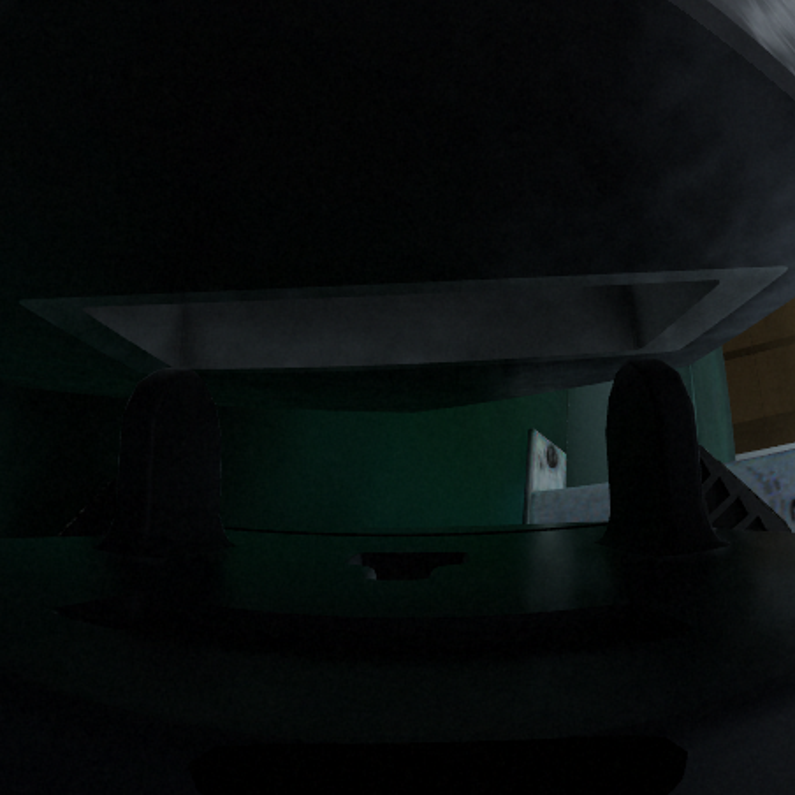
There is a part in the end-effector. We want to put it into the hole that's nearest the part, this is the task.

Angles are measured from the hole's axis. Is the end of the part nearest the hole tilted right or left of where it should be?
right

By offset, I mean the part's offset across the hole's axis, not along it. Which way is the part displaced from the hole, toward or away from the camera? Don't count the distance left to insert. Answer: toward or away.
away

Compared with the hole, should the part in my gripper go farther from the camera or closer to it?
It should go closer to the camera.
